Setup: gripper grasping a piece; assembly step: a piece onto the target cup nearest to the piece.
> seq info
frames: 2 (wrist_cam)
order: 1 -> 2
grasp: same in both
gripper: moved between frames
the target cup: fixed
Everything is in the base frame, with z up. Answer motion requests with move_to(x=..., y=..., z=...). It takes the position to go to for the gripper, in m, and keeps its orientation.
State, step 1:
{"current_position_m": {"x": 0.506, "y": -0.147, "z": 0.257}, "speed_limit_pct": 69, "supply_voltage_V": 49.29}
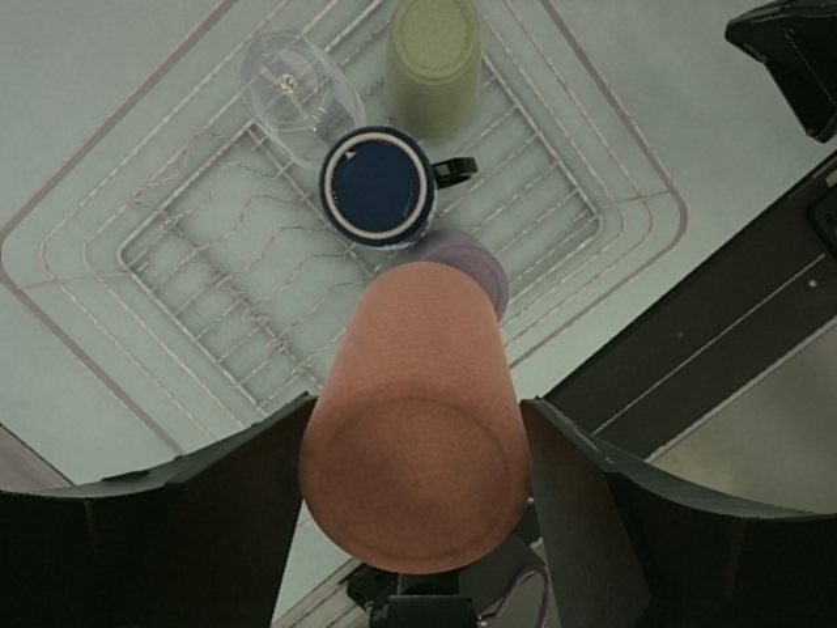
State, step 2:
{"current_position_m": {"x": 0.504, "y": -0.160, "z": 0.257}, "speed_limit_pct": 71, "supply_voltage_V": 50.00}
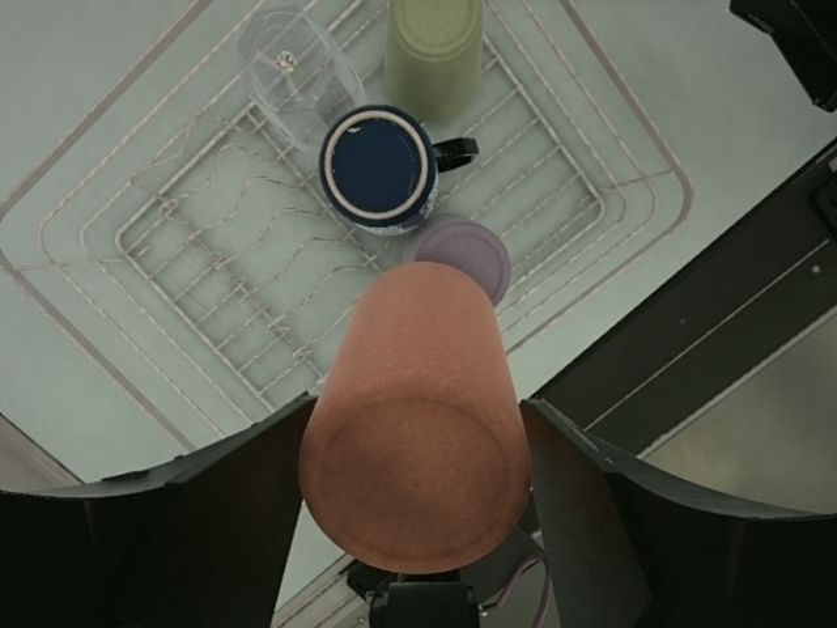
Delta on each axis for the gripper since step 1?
{"x": -0.002, "y": -0.013, "z": 0.000}
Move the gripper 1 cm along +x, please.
move_to(x=0.514, y=-0.160, z=0.257)
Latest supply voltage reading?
50.00 V
